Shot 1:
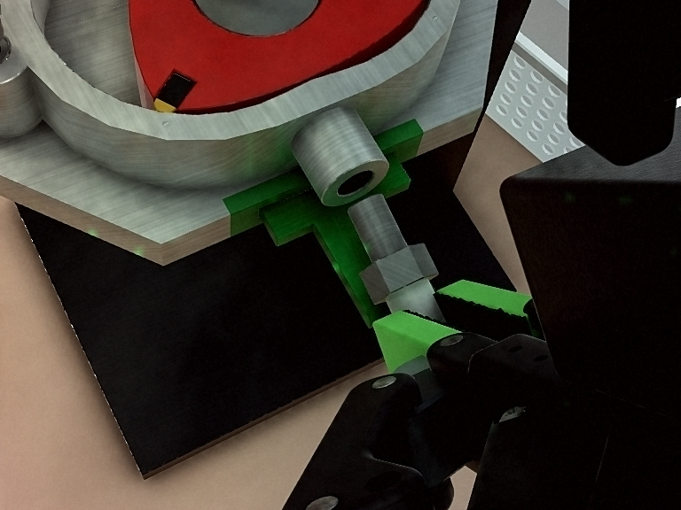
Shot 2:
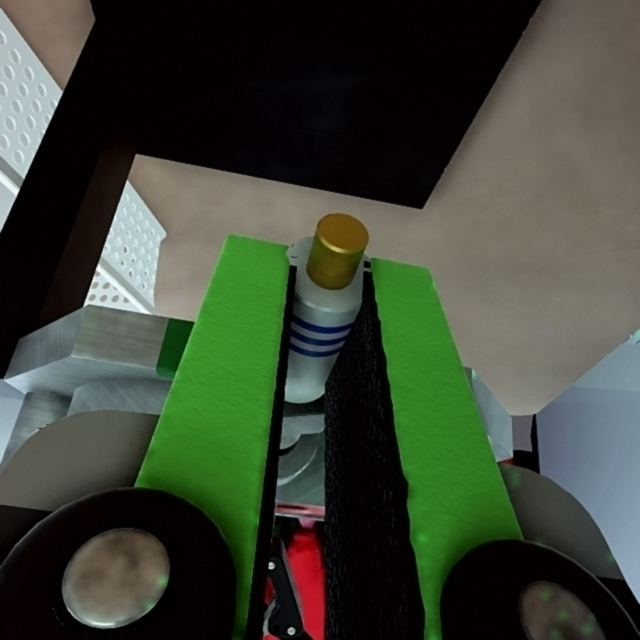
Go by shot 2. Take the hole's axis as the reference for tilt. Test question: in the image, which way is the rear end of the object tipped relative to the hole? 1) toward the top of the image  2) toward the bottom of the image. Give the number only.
1
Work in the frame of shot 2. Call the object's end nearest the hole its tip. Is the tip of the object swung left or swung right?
It's swung left.
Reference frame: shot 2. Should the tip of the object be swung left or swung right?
It should be swung right.
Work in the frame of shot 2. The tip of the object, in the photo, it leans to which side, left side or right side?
left
